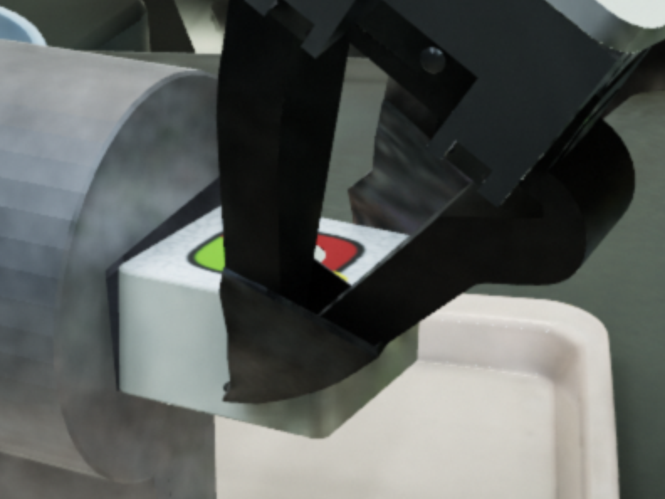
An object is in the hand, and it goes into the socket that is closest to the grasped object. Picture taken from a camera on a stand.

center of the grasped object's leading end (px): (173, 292)
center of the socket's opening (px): (172, 279)
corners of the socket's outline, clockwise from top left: (104, 270), (224, 171), (232, 287), (117, 392)
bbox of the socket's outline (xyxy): [104, 171, 232, 392]
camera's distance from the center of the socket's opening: 34.9 cm
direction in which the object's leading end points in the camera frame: [-0.88, -0.19, 0.43]
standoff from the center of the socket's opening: 1 mm
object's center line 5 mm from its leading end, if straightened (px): (199, 297)
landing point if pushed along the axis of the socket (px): (167, 290)
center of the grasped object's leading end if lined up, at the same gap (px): (178, 280)
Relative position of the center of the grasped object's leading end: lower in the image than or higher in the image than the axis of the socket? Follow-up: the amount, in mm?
lower, 2 mm
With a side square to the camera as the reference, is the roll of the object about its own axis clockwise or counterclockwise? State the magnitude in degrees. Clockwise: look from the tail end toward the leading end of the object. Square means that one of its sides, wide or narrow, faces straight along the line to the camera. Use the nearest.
counterclockwise, 25°
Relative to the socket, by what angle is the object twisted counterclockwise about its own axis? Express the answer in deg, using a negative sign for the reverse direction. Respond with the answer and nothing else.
-7
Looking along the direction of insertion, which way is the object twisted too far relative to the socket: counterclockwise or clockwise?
clockwise
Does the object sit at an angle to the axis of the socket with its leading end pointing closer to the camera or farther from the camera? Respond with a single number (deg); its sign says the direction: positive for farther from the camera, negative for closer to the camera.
-1
